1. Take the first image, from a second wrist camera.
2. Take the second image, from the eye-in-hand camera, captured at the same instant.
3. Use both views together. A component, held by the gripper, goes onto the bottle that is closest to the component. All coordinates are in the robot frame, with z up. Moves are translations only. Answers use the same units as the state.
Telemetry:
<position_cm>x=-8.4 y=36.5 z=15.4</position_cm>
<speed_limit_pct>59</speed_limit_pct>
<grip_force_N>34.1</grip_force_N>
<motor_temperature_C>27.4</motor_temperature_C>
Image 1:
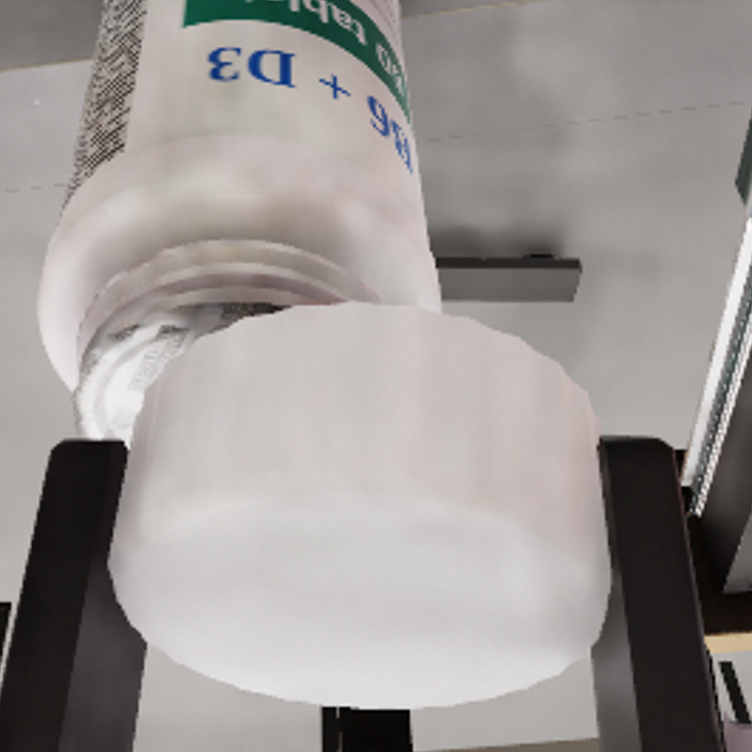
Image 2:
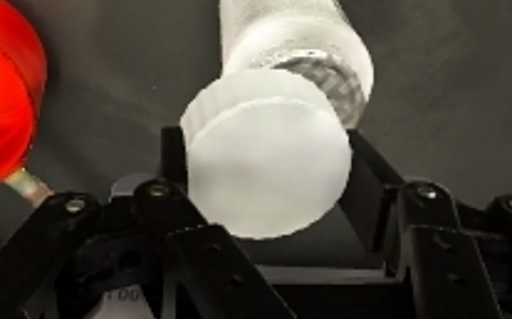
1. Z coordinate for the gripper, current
15.4
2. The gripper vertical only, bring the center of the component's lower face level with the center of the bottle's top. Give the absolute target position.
x=-8.4 y=36.5 z=14.2
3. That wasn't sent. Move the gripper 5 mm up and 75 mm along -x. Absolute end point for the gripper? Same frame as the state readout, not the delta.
x=-15.9 y=36.5 z=15.9
